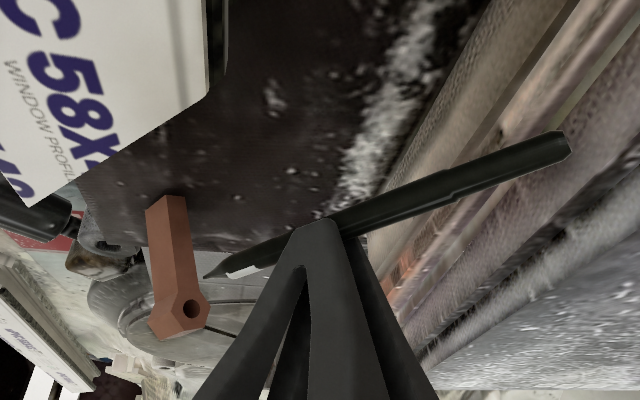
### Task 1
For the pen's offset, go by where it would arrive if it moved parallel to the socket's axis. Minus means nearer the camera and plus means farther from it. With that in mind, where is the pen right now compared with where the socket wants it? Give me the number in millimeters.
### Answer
-2 mm
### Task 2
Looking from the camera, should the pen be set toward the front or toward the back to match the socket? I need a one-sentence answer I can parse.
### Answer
It should be set toward the back.
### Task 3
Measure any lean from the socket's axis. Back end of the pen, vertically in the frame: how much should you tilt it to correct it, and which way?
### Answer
4.0°, up
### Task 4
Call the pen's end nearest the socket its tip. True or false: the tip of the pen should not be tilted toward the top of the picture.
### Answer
True
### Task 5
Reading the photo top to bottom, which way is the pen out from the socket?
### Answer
Toward the top
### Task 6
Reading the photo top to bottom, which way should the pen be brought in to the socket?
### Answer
Toward the bottom
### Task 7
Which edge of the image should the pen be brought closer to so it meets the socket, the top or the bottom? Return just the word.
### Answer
bottom
